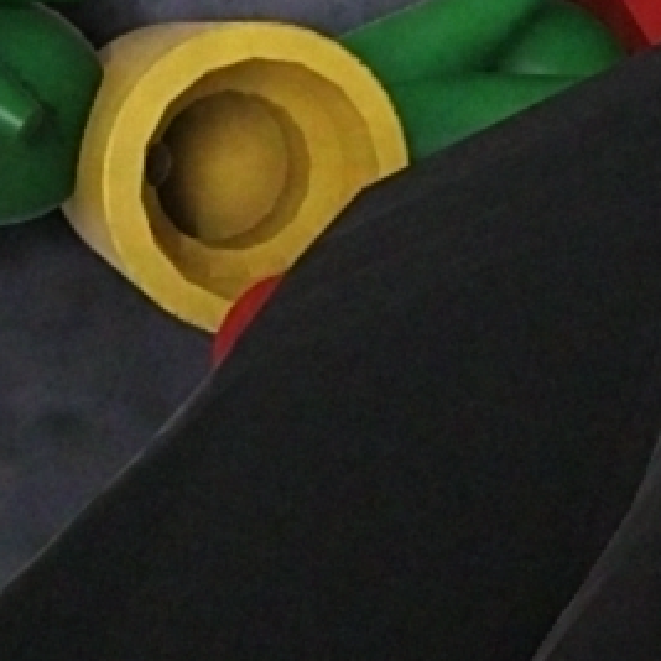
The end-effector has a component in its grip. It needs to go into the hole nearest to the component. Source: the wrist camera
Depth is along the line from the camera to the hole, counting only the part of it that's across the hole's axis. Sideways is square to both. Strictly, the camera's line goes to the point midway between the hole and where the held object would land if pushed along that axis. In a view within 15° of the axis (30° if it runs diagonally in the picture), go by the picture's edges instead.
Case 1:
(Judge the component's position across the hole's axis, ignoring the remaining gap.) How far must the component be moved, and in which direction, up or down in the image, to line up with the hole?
10.4 mm up
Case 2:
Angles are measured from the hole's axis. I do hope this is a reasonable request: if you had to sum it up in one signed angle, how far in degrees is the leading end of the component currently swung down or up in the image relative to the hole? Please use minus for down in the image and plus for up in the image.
-6°
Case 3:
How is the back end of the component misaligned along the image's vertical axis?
Tilted up
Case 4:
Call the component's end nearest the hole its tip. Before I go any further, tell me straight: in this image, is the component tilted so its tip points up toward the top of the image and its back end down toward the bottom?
No
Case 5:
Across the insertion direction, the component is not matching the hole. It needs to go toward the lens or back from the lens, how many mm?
Toward the lens, 6.2 mm.
